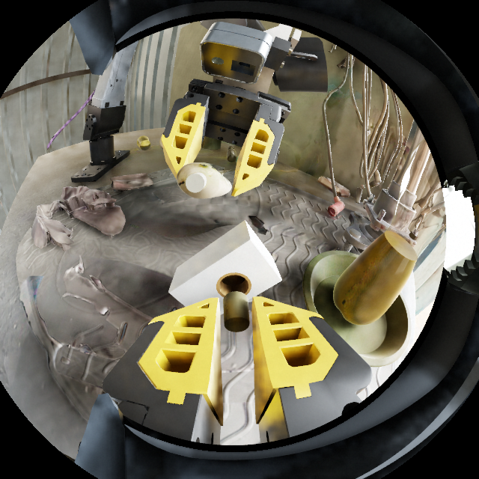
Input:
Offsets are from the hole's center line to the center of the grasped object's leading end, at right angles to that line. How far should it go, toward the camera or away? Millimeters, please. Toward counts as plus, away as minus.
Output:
+6.4 mm
